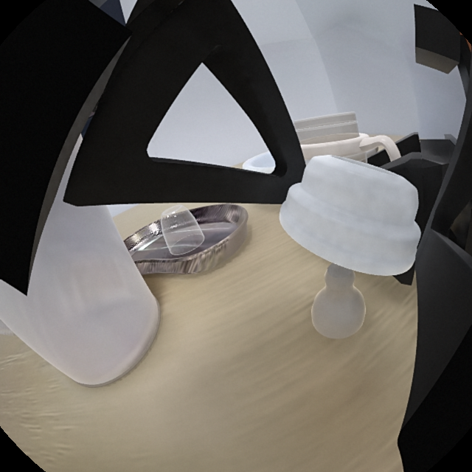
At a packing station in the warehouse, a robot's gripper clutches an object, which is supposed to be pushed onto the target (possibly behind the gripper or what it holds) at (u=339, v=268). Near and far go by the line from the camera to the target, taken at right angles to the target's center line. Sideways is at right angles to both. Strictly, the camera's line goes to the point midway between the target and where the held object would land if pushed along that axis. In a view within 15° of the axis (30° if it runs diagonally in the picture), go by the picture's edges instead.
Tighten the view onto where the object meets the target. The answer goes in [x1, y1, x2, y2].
[230, 100, 440, 310]
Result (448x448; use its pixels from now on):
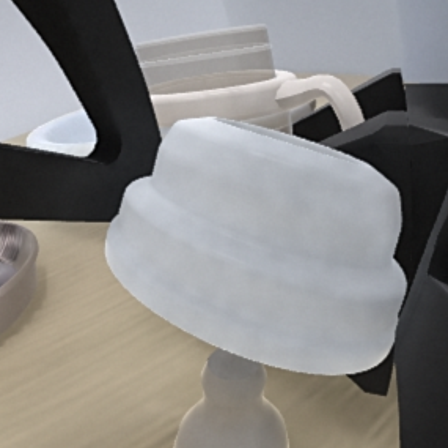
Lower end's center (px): [253, 279]
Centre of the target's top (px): [233, 358]
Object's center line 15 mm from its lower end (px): [278, 193]
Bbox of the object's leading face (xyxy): [104, 221, 388, 378]
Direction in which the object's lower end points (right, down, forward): [-0.08, 0.87, 0.48]
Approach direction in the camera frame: [0.29, 0.85, 0.44]
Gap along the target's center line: 12.8 mm
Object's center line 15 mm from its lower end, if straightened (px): [247, 193]
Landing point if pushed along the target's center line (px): [253, 341]
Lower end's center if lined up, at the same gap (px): [231, 296]

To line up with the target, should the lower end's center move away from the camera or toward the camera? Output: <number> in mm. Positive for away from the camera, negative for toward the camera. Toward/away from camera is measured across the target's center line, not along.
-4.8

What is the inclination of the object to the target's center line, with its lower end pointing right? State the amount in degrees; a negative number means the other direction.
-20

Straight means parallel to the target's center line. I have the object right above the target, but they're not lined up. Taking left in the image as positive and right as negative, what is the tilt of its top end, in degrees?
-20°
